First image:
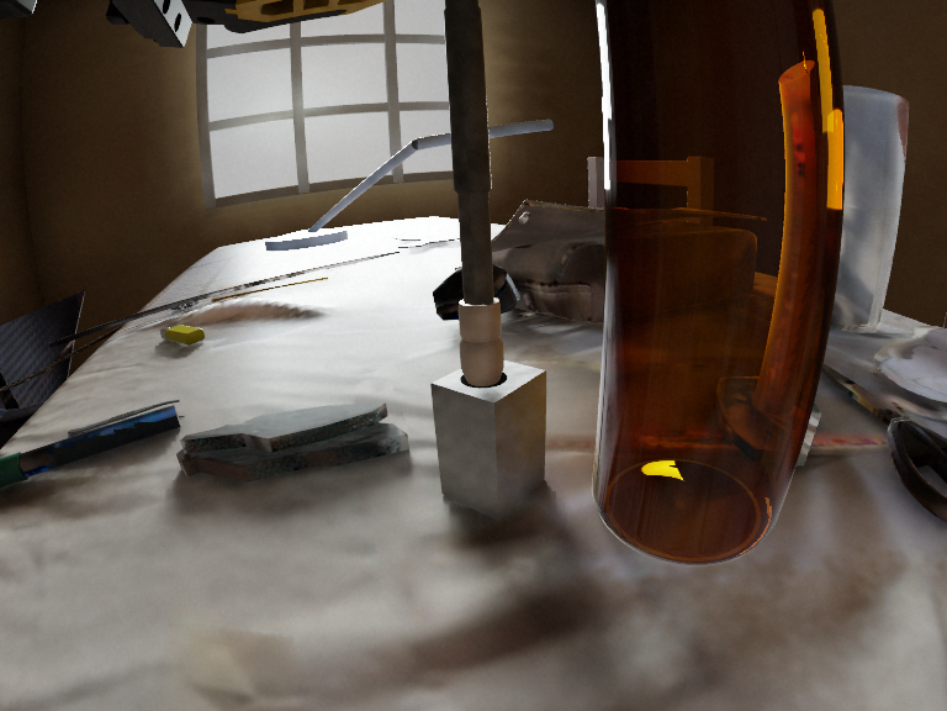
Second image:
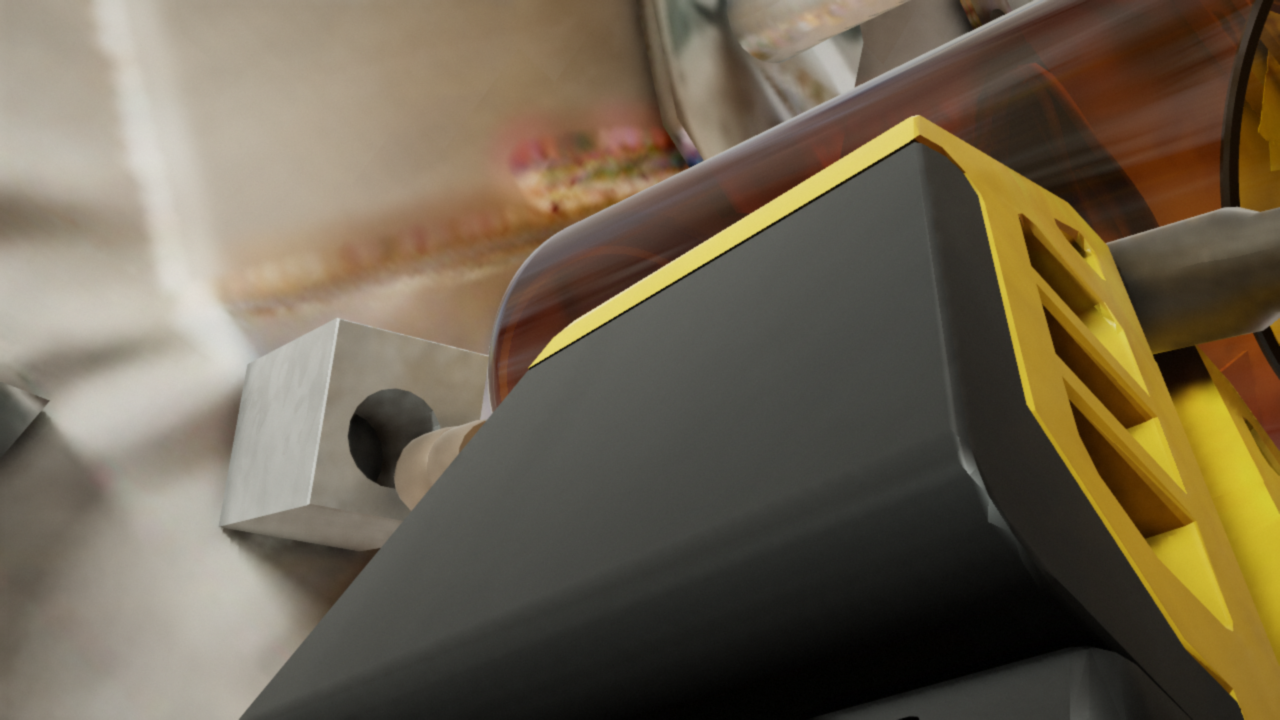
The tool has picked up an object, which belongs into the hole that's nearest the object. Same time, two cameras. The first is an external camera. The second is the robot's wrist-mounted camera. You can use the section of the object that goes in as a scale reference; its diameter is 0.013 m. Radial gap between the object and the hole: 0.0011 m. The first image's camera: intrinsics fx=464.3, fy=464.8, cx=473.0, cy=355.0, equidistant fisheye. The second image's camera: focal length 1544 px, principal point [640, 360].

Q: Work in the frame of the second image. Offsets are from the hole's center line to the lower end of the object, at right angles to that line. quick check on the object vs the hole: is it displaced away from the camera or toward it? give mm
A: away from the camera, 1.6 mm
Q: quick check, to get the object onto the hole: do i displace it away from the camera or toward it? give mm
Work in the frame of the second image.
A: toward the camera, 1.6 mm
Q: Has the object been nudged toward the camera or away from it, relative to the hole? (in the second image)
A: Away from it
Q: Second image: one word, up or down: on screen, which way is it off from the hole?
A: down
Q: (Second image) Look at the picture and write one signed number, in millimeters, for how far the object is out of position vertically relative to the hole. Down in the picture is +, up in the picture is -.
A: +7.2 mm
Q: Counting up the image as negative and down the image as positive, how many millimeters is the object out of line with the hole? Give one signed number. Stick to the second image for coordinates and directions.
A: +7.2 mm
